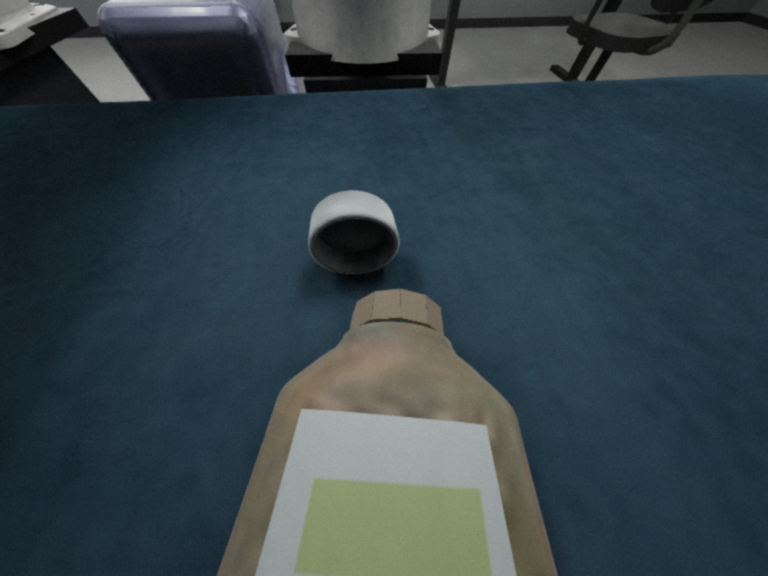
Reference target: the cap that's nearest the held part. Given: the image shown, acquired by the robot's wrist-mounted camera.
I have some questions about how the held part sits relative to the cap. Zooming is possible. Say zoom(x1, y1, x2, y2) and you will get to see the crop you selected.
zoom(180, 116, 640, 576)
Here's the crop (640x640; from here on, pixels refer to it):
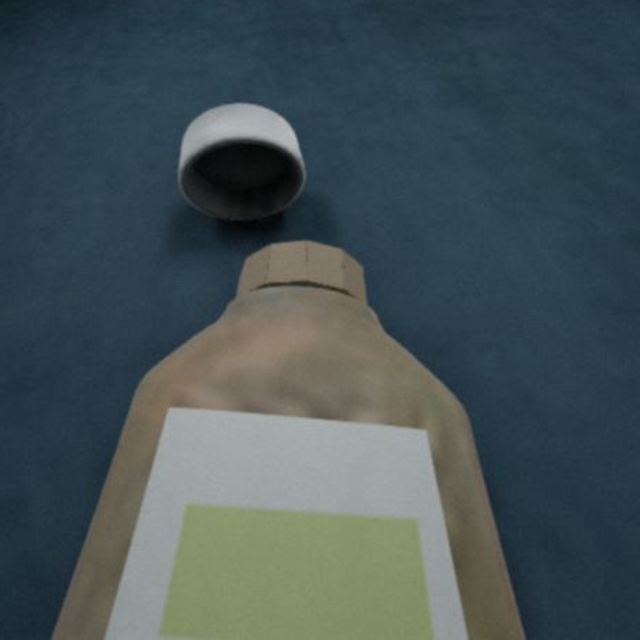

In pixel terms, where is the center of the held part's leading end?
(301, 280)

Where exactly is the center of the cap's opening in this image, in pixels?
(244, 185)

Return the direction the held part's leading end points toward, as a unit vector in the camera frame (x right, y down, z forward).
[0.07, -0.75, 0.66]

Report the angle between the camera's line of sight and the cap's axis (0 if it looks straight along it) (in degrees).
50.3 deg

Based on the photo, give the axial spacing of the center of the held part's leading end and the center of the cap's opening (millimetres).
34.6 mm

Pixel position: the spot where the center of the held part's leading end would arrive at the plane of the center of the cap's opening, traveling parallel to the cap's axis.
(286, 187)

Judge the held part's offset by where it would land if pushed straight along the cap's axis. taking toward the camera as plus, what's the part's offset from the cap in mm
-3.3 mm

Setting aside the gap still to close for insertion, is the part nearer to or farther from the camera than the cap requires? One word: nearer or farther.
farther

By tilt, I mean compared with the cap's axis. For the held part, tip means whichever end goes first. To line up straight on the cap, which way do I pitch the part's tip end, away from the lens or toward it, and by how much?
Toward the lens, 12.1°

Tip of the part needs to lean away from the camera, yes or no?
No

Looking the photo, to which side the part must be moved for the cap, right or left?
Left

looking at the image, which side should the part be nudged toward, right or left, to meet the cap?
left
